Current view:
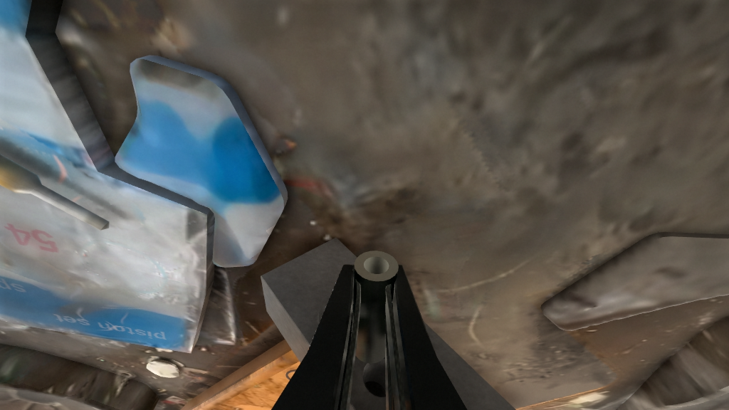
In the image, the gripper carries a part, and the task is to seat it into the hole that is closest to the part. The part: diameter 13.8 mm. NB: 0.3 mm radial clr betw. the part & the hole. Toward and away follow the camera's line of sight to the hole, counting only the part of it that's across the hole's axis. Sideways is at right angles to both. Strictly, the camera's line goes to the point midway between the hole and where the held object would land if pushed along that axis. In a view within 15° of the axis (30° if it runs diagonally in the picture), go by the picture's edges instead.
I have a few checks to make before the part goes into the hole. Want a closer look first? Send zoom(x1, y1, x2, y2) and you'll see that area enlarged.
zoom(260, 200, 470, 410)
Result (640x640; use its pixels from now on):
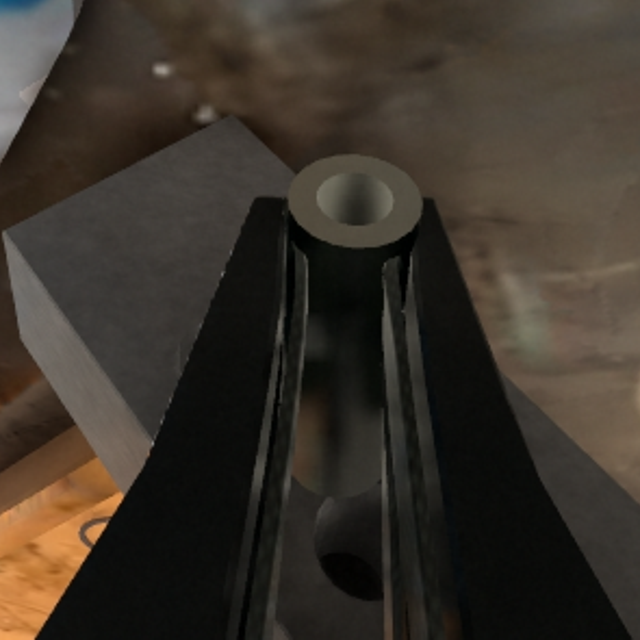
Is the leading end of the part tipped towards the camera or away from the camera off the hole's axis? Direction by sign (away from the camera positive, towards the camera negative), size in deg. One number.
-5
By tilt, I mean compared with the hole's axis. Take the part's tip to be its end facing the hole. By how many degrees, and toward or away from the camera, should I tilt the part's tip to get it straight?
5 degrees, away from the camera.
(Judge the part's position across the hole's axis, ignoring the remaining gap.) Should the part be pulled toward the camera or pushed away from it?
pulled
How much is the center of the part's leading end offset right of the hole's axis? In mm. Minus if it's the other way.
-7.4
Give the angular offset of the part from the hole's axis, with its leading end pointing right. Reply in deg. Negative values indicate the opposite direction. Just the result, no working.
7
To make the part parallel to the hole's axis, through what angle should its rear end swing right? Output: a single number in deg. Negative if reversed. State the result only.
7
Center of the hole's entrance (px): (367, 538)
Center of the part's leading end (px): (336, 444)
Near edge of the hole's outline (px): (350, 596)
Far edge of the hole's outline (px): (383, 485)
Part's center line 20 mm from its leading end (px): (344, 340)
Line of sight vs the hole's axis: 23°
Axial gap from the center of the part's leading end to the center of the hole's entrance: 14.4 mm
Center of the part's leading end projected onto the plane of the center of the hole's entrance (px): (323, 493)
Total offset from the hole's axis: 8.0 mm
